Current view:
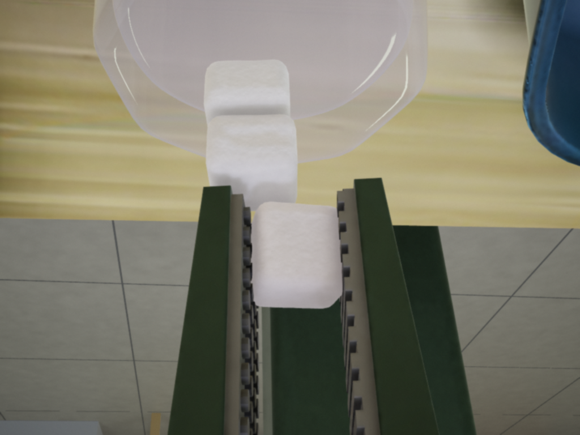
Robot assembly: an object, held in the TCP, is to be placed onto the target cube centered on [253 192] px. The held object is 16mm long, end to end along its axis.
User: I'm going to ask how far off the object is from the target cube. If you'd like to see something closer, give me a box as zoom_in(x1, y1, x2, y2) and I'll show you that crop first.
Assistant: zoom_in(130, 60, 420, 350)
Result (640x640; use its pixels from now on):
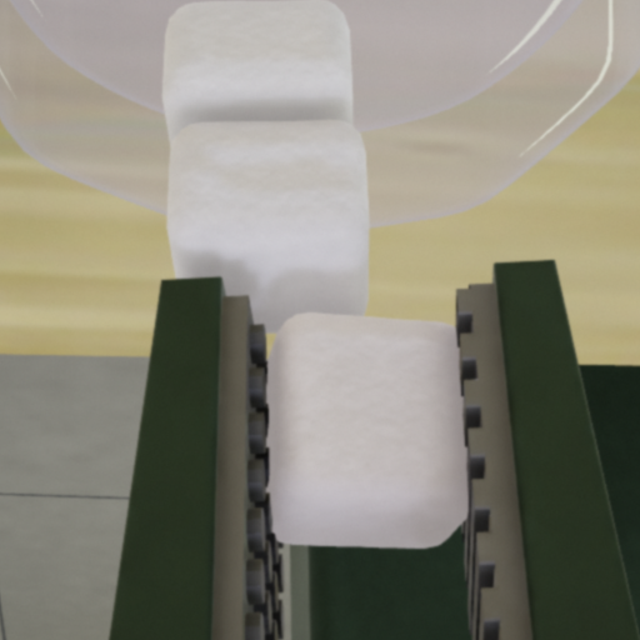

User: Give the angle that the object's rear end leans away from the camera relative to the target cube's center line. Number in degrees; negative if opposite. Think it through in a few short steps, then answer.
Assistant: Leading end at (363, 342)
10 mm back along its center line: (368, 454)
If it were straight, that would be at (368, 447)
The difference has a component of 6.8 px farther from the camera
At about 6.26 px/mm, that's 6.8 / 6.26 = 1.1 mm
Its rear end leans asin(1.1 / 10) = 6° that way, so its leading end points closer to the camera
=> 6

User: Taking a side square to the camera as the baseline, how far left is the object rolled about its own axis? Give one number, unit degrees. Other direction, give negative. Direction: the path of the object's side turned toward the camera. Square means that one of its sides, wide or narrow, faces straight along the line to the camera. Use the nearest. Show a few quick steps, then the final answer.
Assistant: Across its leading end, its midline runs from (270, 336) to (455, 347)
Square to the camera, that would run from (269, 346) to (458, 338)
So it's rolled about 13° right
=> -13

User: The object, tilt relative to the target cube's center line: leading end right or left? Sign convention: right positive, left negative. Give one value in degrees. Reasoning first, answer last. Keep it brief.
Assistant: Leading end at (363, 342)
10 mm back along its center line: (368, 454)
If it were straight, that would be at (368, 447)
The difference has a component of 0.0 px right
At about 12.66 px/mm, that's 0.0 / 12.66 = 0.0 mm
Its rear end leans asin(0.0 / 10) = 0° that way
=> 0

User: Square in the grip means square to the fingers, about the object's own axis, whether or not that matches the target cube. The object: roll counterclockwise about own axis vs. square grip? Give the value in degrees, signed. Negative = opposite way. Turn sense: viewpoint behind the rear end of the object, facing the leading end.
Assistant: -14

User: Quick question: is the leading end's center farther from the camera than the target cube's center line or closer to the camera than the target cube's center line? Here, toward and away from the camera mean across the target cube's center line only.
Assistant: farther

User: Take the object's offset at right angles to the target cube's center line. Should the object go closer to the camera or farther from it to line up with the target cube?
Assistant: Closer

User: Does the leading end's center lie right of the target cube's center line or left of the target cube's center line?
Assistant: right

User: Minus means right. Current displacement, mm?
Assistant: -7.5 mm

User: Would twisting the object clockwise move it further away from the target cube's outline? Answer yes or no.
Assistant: Yes

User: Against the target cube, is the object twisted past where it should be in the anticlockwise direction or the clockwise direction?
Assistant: clockwise
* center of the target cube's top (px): (271, 291)
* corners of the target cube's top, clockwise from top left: (171, 236), (364, 232), (361, 340), (188, 344)
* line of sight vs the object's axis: 63°
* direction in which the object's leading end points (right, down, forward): [-0.03, -0.89, 0.46]
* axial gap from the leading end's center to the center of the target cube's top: 3.4 mm
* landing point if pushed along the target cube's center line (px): (362, 307)
